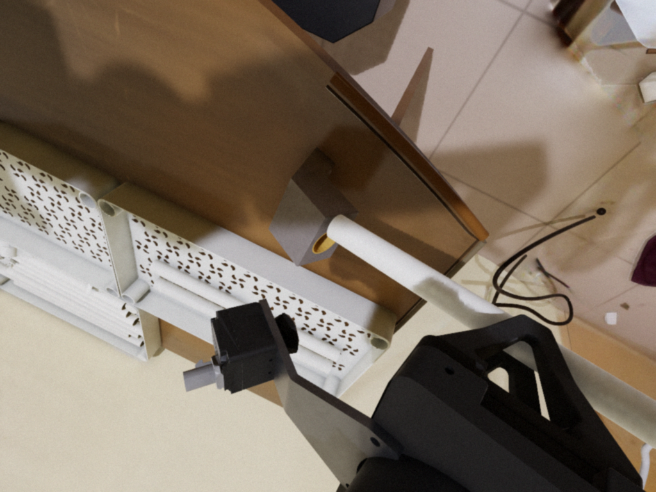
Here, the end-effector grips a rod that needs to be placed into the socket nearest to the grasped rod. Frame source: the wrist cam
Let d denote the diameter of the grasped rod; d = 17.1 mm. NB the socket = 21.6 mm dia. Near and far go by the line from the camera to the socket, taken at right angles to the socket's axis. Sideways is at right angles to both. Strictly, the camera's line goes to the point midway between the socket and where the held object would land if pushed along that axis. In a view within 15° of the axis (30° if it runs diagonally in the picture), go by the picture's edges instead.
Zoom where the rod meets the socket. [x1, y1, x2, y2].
[280, 150, 440, 310]
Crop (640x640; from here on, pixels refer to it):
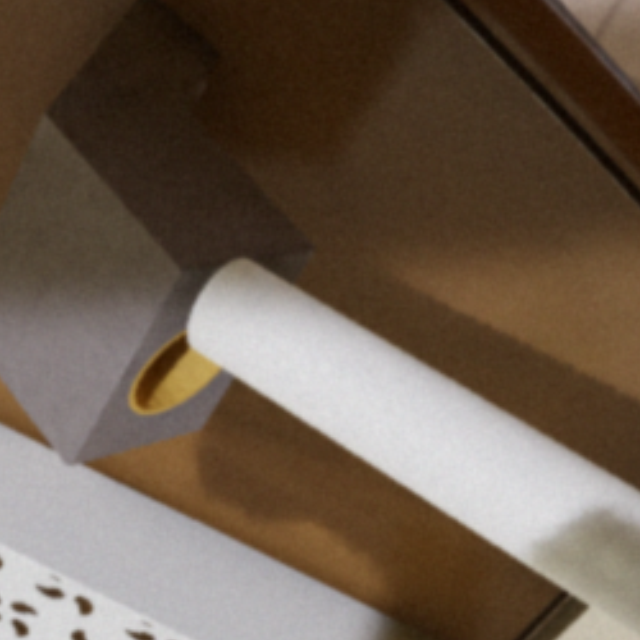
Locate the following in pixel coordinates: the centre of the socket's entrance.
(185, 367)
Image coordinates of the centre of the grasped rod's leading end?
(222, 305)
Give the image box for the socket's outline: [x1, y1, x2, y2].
[134, 321, 234, 410]
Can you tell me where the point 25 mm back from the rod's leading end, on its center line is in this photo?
(344, 380)
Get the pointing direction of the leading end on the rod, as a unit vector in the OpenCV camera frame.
[-0.74, -0.49, 0.45]
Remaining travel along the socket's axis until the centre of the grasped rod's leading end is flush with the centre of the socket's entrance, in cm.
0.4 cm
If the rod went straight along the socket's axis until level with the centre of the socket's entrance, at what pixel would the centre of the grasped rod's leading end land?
(208, 289)
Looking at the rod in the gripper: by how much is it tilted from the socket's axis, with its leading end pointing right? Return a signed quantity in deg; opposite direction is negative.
-15
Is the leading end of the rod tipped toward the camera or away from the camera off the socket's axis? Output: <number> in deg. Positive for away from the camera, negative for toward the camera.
3
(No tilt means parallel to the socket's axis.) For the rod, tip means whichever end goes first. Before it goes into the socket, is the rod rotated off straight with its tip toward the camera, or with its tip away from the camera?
It's rotated with its tip away from the camera.
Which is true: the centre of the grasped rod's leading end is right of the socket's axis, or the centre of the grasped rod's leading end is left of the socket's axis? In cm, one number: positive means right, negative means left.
1.2
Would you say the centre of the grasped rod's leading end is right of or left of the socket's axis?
right
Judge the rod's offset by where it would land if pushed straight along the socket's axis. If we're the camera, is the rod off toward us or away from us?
toward us
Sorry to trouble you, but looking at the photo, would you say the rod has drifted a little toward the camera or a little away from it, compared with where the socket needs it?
toward
